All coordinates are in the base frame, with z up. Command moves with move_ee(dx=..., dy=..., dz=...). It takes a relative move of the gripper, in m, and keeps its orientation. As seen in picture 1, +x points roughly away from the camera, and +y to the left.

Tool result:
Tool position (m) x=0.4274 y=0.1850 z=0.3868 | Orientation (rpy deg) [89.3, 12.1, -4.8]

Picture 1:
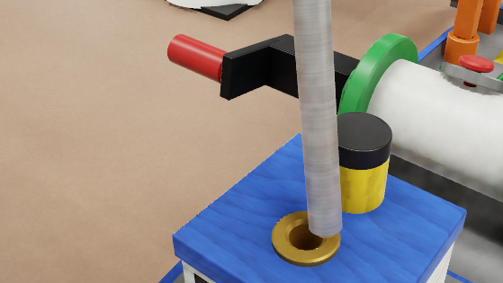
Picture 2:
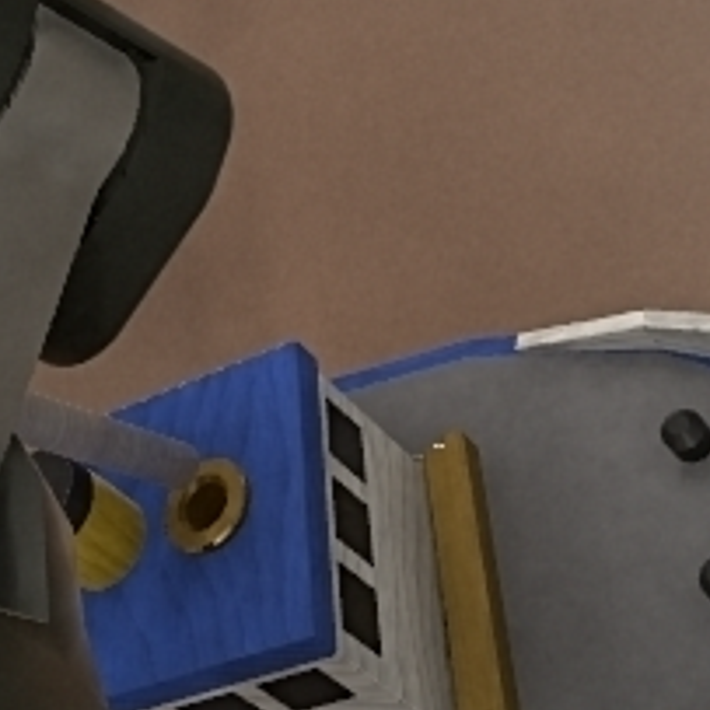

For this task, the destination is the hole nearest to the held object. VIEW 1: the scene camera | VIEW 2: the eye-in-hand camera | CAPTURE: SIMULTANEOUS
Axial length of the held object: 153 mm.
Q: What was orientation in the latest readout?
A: [89.3, 12.1, -4.8]
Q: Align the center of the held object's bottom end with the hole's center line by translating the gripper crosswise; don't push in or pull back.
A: move_ee(dx=0.0026, dy=0.0046, dz=0.0000)
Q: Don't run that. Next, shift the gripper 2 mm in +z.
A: move_ee(dx=0.0000, dy=0.0000, dz=0.0020)
